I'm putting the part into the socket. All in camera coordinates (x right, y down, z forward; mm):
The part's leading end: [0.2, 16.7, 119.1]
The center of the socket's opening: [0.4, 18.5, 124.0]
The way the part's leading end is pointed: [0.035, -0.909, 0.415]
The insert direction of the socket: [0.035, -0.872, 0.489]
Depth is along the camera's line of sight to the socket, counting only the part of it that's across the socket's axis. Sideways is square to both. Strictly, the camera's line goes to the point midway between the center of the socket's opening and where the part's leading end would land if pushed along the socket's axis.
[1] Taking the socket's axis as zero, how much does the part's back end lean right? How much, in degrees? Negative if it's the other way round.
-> 0

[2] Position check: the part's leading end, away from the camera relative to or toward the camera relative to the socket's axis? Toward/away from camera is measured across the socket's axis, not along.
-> toward

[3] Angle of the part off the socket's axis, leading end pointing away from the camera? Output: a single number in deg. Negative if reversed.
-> -5
